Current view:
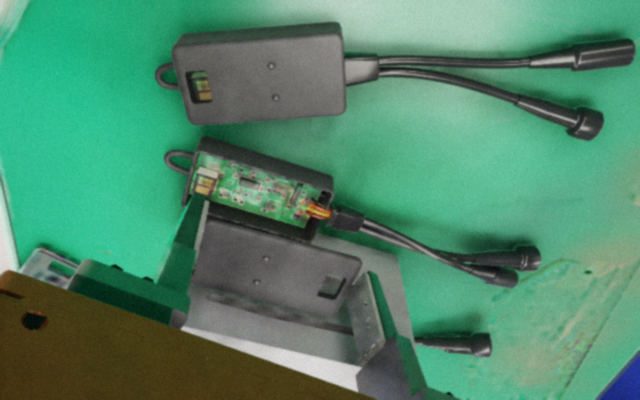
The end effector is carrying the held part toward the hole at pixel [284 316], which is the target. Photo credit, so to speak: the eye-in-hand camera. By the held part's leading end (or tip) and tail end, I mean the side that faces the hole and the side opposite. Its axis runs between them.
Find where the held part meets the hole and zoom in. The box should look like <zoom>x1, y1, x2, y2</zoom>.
<zoom>120, 80, 440, 400</zoom>
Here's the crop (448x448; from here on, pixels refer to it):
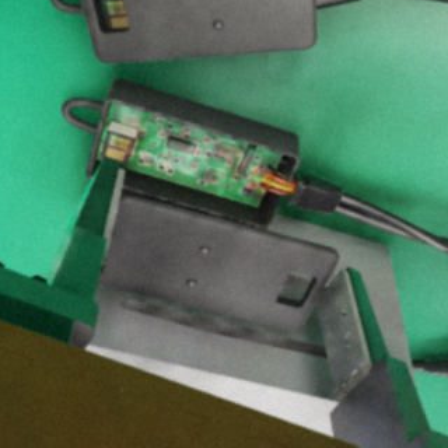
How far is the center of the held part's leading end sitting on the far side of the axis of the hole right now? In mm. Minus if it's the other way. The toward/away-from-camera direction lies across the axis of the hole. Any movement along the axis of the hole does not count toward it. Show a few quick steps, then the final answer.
Leading end at [197, 308], hole at [230, 330]
Gap along the axis ≈ 2.6 mm
Pushed straight in, it lands at [195, 313]
Its miss has a component of 0.6 px away from the camera
Scale that way ≈ 2.42 px/mm
Offset = 0.6 / 2.42 = 0.2 mm
Final answer: +0.2
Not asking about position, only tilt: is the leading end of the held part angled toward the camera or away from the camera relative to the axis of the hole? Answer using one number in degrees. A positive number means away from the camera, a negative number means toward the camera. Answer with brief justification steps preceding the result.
Leading end at [197, 308]
30 mm back along its center line: [228, 236]
If it were straight, that would be at [227, 239]
The difference has a component of 3.0 px away from the camera
At about 2.28 px/mm, that's 3.0 / 2.28 = 1.3 mm
Its tail end leans asin(1.3 / 30) = 2° that way, so its leading end points toward the camera
Final answer: -2
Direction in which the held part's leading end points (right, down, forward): [-0.35, 0.79, 0.51]
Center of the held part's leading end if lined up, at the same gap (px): [232, 325]
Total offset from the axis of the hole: 12.1 mm
